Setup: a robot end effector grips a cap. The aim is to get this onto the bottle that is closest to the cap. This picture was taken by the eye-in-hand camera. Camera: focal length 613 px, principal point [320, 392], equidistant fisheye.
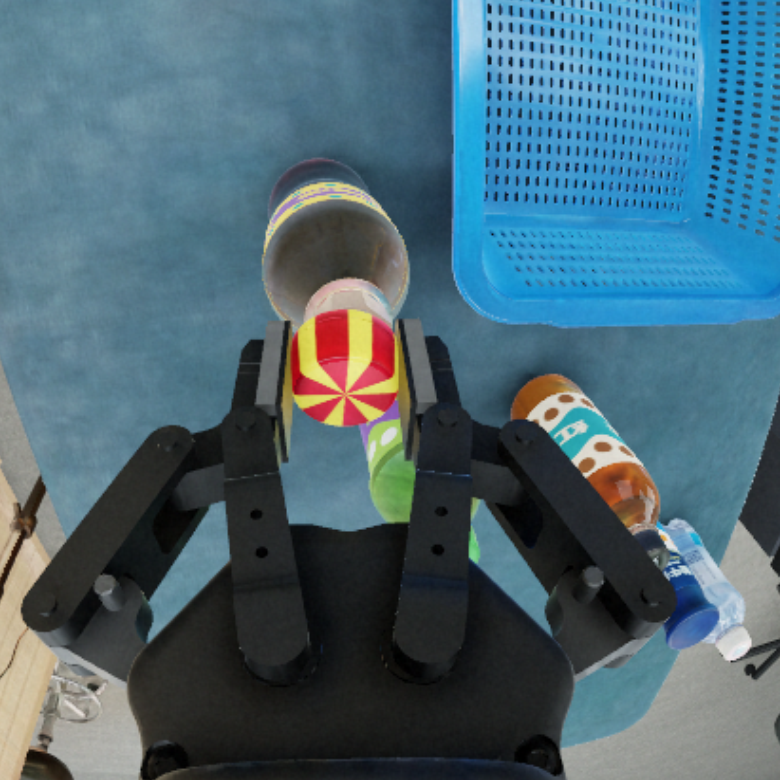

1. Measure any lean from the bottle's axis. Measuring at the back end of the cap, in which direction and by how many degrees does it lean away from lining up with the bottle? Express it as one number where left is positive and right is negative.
+7.4°
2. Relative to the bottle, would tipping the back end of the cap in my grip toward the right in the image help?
Yes
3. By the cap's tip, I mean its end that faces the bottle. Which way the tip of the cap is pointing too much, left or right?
It points too much to the right.
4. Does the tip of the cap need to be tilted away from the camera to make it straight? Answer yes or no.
yes
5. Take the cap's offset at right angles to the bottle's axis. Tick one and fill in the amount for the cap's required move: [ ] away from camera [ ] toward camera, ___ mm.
Away from camera, 3.0 mm
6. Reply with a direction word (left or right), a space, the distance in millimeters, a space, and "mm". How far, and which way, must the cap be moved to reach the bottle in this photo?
right 3.4 mm
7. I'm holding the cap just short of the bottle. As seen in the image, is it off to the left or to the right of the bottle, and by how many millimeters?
To the left, 3.4 mm
